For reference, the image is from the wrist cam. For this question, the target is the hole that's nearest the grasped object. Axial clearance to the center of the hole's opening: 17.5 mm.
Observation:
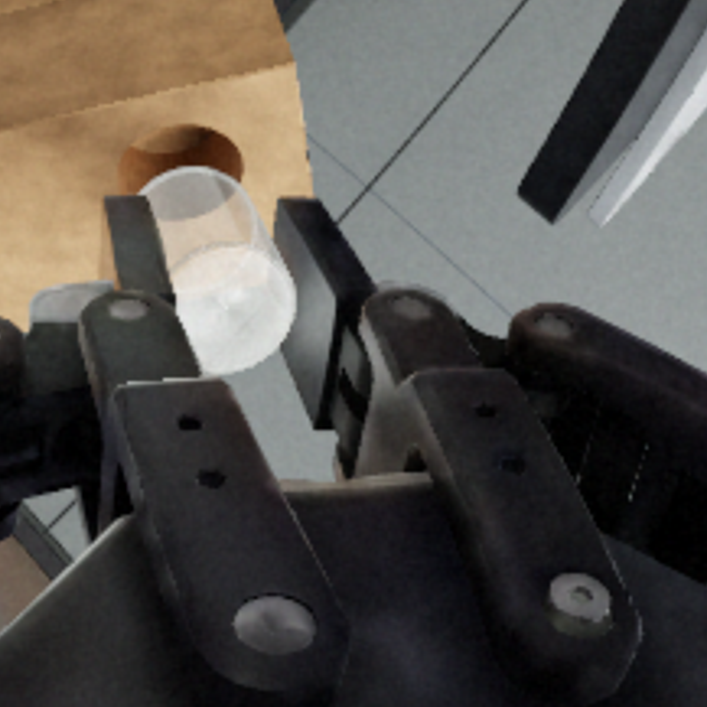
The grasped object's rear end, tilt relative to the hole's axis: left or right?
Right
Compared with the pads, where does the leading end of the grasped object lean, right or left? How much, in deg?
0°
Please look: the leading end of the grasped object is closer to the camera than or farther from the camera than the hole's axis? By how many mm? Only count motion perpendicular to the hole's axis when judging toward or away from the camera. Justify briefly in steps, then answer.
Leading end at (191, 230), hole at (180, 174)
Gap along the axis ≈ 17.5 mm
Pushed straight in, it lands at (180, 166)
Its miss has a component of 8.5 px closer to the camera
Scale that way ≈ 3.87 px/mm
Offset = 8.5 / 3.87 = 2.2 mm
Answer: Closer, 2.2 mm
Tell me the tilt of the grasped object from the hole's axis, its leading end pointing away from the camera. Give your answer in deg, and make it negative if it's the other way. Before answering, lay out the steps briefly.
If it were straight, the grasped object would be seen about 46° from end-on
It's seen about 22° from end-on
Its rear end leans 46 - 22 = 24° closer to the camera, so its leading end points farther from the camera
Answer: 24
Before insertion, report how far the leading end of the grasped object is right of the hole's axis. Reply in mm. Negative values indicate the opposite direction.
0.3
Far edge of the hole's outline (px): (187, 219)
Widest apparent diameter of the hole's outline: 128 px
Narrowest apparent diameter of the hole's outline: 95 px
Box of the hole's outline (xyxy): [115, 124, 243, 220]
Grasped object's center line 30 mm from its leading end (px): (221, 298)
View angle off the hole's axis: 43°
